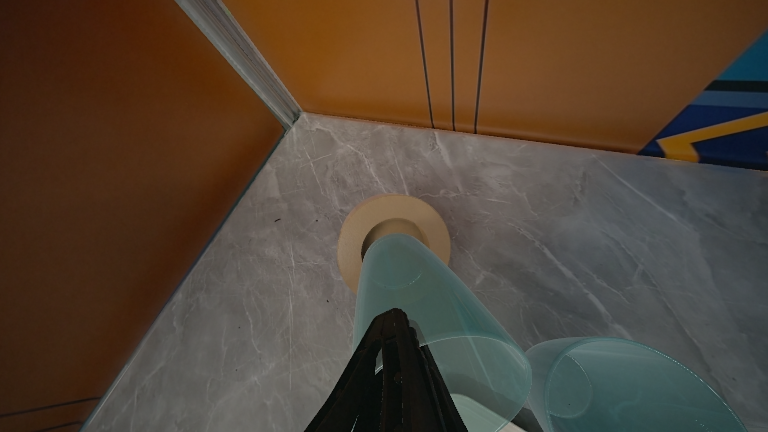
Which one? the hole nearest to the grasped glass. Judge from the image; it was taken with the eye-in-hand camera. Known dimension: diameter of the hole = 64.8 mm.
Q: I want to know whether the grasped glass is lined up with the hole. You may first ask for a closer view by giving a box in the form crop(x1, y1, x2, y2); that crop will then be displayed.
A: crop(300, 150, 500, 350)
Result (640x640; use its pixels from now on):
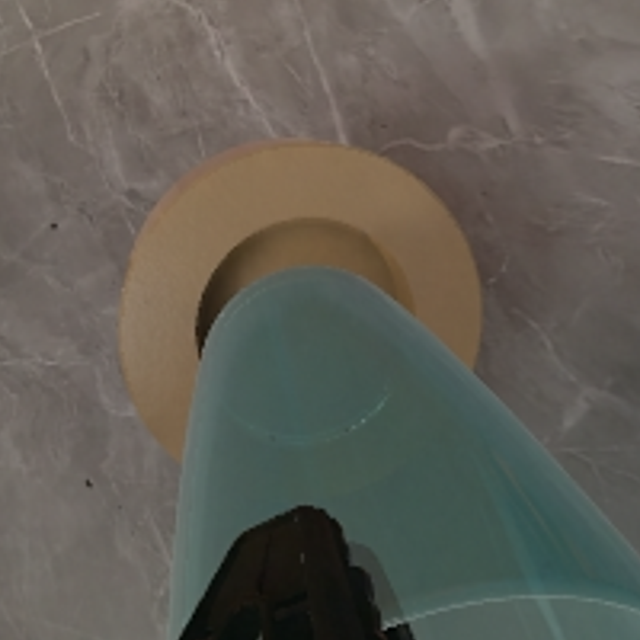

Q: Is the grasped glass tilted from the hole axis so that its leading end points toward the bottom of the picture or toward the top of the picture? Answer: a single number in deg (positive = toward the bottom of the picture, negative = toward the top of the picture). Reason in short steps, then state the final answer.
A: Leading end at (304,355)
50 mm back along its center line: (347,479)
If it were straight, that would be at (351,434)
The difference has a component of 47.9 px toward the bottom of the picture
At about 4.45 px/mm, that's 47.9 / 4.45 = 10.8 mm
Its tail end leans asin(10.8 / 50) = 12° that way, so its leading end points toward the top of the picture
Final answer: -12

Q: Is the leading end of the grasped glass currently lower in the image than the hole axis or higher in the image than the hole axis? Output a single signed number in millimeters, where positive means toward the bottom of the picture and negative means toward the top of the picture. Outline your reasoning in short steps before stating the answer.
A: Leading end at (304,355), hole at (308,328)
Gap along the axis ≈ 8.1 mm
Pushed straight in, it lands at (298,346)
Its miss has a component of 17.6 px toward the bottom of the picture
Scale that way ≈ 3.35 px/mm
Offset = 17.6 / 3.35 = 5.3 mm
Final answer: 5.3
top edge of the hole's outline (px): (308,217)
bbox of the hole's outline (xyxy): [195, 217, 415, 434]
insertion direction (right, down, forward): [-0.15, -0.14, 0.98]
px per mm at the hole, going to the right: 3.4
